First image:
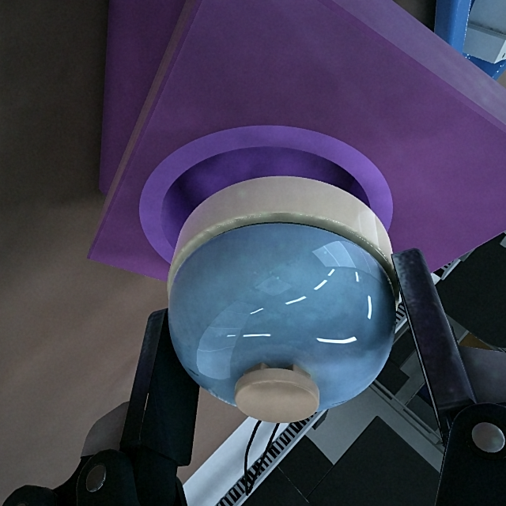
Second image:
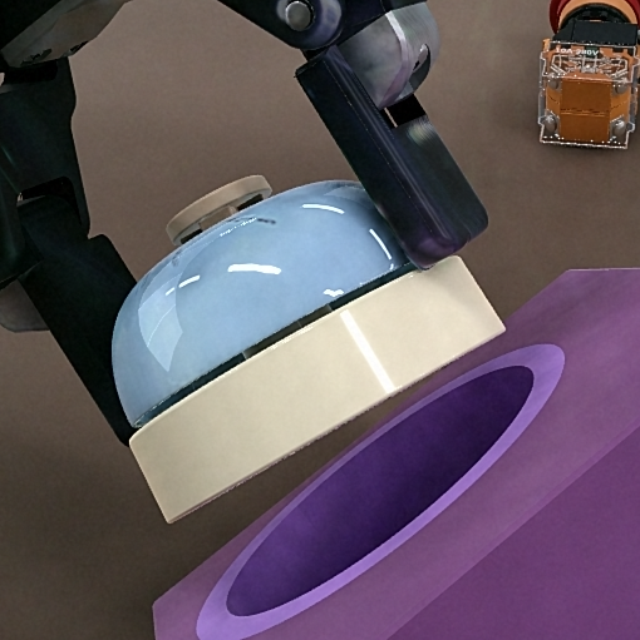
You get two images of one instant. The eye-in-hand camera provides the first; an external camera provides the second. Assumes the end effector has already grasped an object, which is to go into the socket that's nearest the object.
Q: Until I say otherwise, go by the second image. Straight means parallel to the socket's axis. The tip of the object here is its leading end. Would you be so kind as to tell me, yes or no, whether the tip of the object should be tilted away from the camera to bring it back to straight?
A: Yes
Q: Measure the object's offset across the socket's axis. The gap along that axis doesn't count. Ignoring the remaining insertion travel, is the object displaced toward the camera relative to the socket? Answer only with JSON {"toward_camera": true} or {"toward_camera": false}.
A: {"toward_camera": true}
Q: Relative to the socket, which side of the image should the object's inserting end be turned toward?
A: Right
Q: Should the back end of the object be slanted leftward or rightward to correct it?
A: It should be slanted leftward.
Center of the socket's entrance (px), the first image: (264, 229)
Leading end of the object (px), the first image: (281, 268)
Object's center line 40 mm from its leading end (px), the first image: (277, 383)
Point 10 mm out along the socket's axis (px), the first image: (264, 254)
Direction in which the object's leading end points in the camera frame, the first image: [0.08, -0.66, 0.75]
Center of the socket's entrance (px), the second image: (379, 484)
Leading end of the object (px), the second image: (340, 426)
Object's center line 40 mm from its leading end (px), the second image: (228, 227)
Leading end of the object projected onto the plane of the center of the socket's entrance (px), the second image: (387, 487)
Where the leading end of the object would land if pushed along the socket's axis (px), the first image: (280, 234)
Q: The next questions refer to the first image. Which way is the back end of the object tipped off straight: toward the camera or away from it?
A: The back end is tipped toward the camera.
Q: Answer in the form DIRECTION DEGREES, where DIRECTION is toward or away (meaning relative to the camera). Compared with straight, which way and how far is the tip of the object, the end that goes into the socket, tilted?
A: away 13
